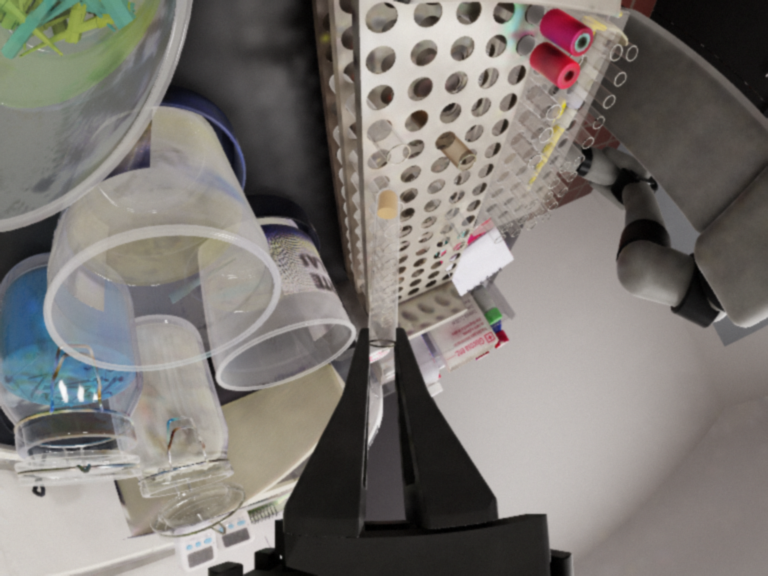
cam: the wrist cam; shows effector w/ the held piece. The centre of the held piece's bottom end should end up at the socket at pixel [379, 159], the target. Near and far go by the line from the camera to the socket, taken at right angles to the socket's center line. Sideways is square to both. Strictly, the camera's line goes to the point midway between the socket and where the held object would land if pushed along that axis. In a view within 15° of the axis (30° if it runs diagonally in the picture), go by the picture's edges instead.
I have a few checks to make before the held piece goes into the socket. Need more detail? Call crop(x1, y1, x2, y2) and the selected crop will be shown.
crop(350, 120, 520, 290)
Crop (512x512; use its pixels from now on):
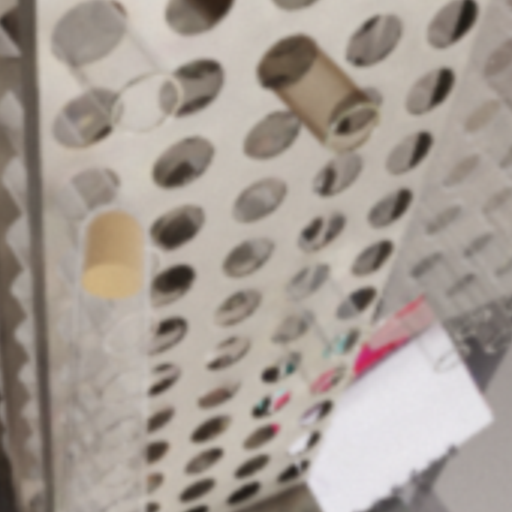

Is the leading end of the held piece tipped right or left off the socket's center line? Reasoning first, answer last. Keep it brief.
Leading end at (115, 210)
50 mm back along its center line: (103, 498)
If it were straight, that would be at (274, 457)
The difference has a component of 163.6 px left
At about 7.22 px/mm, that's 163.6 / 7.22 = 22.7 mm
Its rear end leans asin(22.7 / 50) = 27° that way, so its leading end points right
Answer: right

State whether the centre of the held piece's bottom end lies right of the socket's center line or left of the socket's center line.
left

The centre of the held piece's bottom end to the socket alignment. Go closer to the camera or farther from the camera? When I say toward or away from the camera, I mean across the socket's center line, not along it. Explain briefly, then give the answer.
Leading end at (115, 210), socket at (88, 118)
Gap along the axis ≈ 15.3 mm
Pushed straight in, it lands at (74, 150)
Its miss has a component of 19.0 px farther from the camera
Scale that way ≈ 3.89 px/mm
Offset = 19.0 / 3.89 = 4.9 mm
Answer: closer
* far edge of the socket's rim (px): (102, 139)
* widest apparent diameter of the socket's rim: 78 px
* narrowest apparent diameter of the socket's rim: 51 px
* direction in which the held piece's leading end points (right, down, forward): [0.04, -0.92, 0.38]
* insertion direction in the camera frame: [-0.44, -0.81, 0.39]
